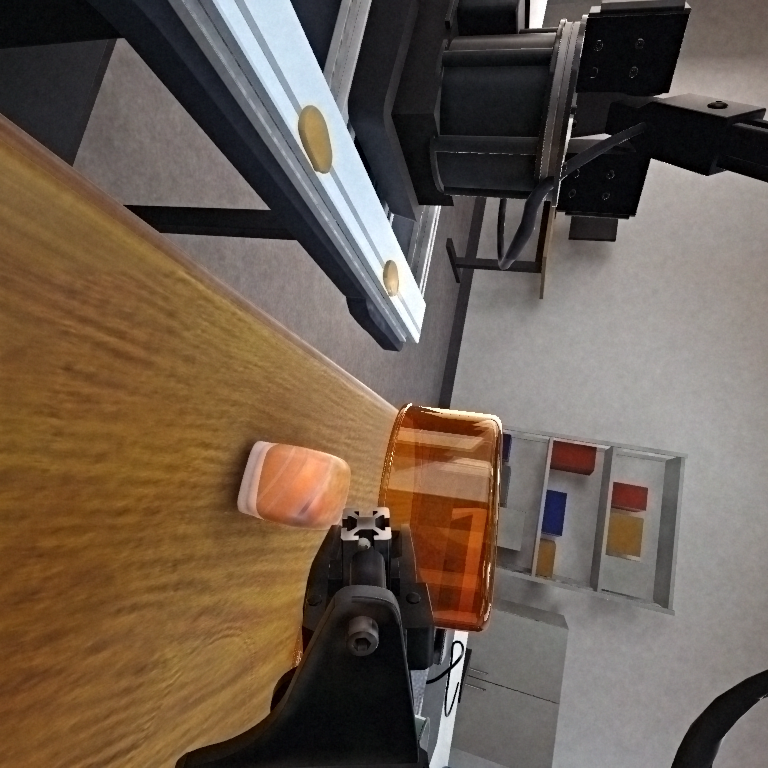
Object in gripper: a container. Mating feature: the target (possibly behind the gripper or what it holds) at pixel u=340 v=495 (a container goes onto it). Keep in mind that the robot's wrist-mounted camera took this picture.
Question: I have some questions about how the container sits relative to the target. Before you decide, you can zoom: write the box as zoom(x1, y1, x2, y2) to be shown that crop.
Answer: zoom(260, 370, 560, 670)
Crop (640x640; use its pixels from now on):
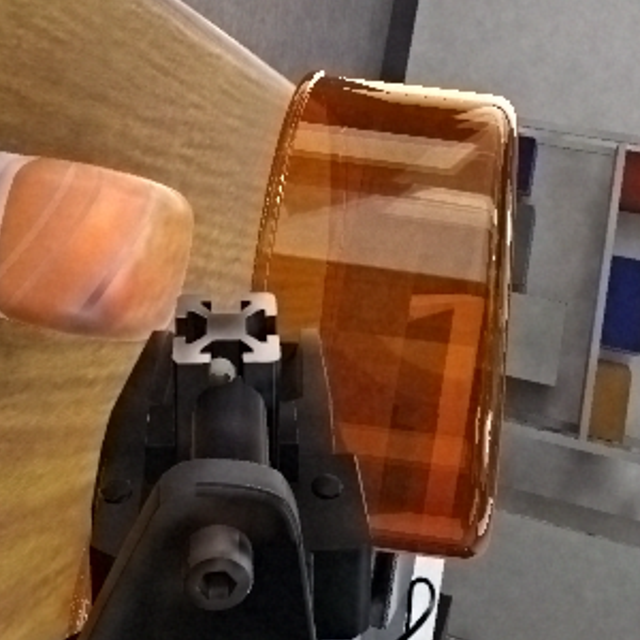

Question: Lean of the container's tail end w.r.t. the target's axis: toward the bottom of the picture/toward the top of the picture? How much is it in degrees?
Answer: 5 degrees up

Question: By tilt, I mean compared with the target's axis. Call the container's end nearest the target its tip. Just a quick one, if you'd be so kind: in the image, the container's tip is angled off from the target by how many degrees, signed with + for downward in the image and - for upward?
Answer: +5°

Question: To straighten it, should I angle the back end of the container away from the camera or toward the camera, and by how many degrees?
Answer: Toward the camera, 4 degrees

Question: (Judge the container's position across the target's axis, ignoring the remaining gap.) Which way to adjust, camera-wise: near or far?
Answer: Near.

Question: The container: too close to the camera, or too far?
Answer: Too far

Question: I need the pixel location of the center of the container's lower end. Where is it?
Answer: (294,293)

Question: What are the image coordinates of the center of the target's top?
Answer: (171,267)

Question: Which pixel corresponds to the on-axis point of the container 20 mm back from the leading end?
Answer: (400,306)

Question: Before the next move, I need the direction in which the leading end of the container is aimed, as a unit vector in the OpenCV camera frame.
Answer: [-0.98, -0.07, 0.21]

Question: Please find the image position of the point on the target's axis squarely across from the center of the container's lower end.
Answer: (283,291)

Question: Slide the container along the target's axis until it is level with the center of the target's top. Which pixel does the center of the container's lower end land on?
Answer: (186,269)

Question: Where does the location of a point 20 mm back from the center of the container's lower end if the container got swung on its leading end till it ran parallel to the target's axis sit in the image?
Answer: (398,316)

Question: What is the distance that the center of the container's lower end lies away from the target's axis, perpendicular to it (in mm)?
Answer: 8.8
